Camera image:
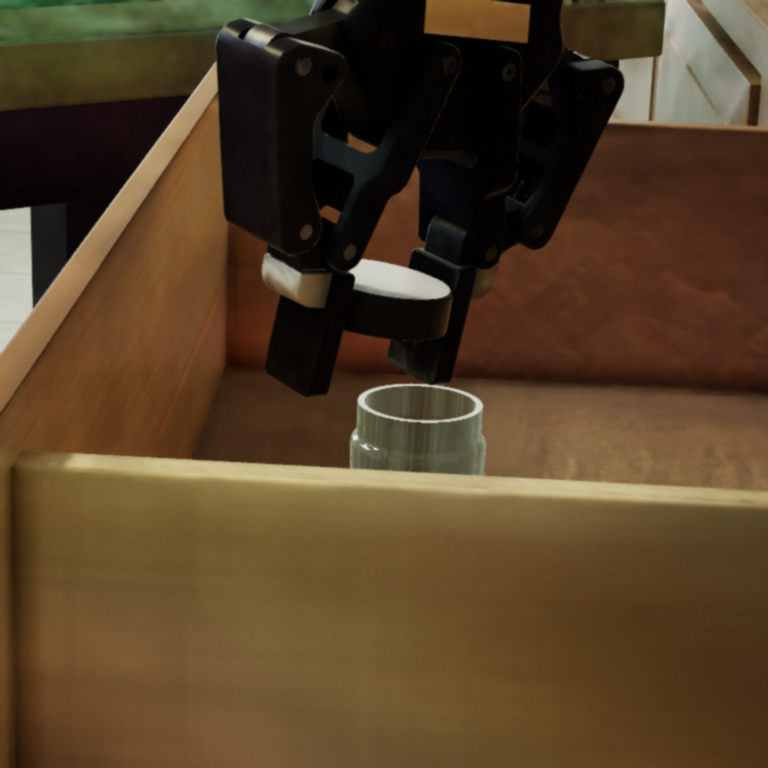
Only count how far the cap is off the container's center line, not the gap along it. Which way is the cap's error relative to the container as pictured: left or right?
Left
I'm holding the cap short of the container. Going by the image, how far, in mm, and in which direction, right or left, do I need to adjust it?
15 mm, right
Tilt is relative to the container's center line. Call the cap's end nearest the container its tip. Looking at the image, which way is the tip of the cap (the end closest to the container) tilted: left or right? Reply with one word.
left
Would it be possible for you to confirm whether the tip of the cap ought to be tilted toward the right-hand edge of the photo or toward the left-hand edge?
It ought to be tilted toward the right-hand edge.
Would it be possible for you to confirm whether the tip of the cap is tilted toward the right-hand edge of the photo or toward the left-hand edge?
It is tilted toward the left-hand edge.
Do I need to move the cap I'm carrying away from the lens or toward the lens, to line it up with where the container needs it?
I need to move it away from the lens.
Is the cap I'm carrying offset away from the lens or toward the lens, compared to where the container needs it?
It's offset toward the lens.
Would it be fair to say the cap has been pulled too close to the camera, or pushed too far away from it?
pulled
